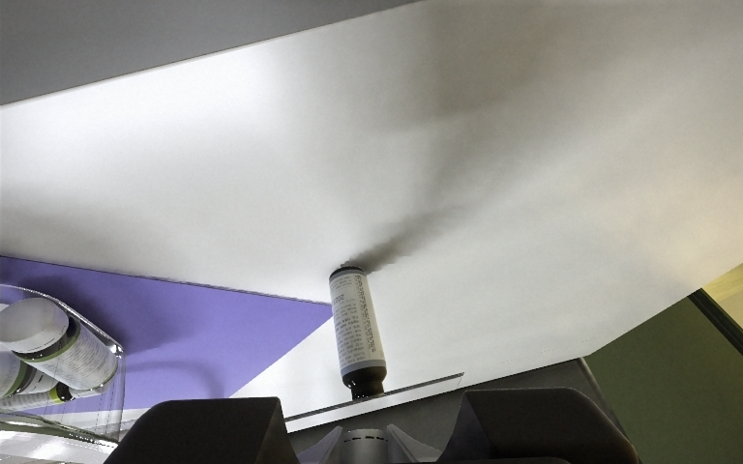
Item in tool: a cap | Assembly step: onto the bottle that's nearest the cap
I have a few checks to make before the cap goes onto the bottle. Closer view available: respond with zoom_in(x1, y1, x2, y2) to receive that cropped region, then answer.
zoom_in(280, 334, 410, 464)
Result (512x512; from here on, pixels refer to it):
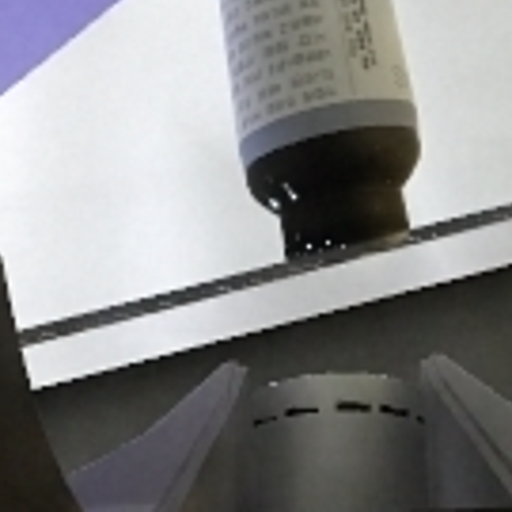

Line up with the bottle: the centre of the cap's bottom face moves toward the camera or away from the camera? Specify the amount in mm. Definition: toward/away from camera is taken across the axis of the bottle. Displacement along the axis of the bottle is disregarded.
Can't tell exactly from this view: probably between 4.0 mm toward and 7.0 mm away. I'd look again from closer, or from another side.

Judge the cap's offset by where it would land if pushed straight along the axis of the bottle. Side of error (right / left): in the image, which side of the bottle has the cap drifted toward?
Left

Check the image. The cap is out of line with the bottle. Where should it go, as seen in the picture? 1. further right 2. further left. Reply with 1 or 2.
1

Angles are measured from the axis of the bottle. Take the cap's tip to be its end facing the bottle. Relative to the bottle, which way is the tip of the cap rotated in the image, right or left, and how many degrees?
Right, 9 degrees

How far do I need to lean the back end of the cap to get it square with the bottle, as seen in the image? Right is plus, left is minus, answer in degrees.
9°

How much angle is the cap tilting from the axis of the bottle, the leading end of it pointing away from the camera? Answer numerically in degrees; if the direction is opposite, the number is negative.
10

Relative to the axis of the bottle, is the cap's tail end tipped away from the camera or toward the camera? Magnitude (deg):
Toward, 10 degrees

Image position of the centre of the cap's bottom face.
[335, 399]

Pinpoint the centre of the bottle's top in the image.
[348, 246]

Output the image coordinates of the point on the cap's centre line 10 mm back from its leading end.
[337, 505]

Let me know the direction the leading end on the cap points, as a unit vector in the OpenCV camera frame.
[-0.03, -0.67, 0.74]

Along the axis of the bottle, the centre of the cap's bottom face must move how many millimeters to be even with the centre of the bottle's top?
15.1 mm

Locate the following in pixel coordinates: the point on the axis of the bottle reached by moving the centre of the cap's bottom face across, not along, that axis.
[373, 388]

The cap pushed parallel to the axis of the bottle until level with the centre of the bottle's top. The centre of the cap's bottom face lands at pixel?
[312, 256]

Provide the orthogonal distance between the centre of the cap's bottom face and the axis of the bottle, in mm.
4.9 mm
